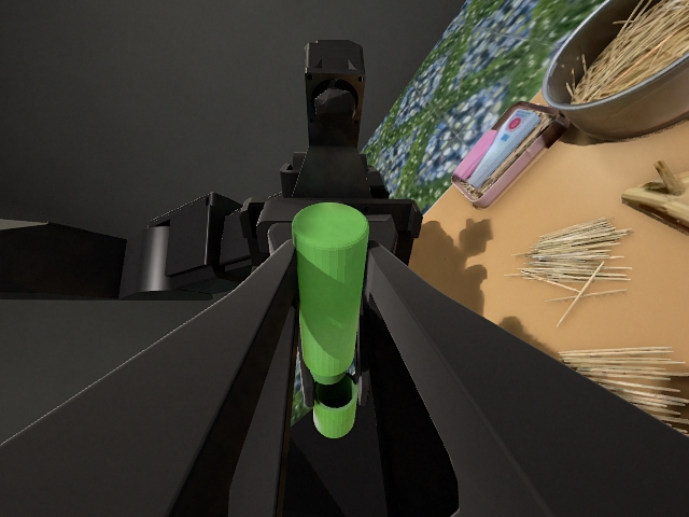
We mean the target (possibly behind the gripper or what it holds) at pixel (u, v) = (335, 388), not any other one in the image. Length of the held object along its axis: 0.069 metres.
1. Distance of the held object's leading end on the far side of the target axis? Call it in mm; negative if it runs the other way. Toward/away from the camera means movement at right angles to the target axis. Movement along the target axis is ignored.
1.5
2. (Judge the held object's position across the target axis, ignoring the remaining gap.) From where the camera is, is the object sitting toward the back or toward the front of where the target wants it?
back
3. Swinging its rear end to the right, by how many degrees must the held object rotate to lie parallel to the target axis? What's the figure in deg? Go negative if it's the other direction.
0
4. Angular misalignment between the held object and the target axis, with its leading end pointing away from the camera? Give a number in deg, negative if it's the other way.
4
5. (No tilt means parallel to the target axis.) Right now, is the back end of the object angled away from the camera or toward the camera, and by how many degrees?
Toward the camera, 4 degrees
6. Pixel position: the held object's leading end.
[328, 366]
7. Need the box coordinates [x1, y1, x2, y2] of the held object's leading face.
[309, 350, 346, 384]
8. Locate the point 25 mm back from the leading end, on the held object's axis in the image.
[328, 328]
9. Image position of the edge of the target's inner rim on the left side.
[315, 388]
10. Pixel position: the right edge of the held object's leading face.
[347, 366]
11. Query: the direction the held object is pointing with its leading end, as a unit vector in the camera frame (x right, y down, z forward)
[-0.04, 0.75, 0.66]
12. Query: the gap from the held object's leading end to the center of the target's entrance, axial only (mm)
13.4 mm
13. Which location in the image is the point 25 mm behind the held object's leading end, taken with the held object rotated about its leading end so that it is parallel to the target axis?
[328, 324]
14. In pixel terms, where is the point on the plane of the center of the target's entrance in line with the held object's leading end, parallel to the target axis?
[327, 385]
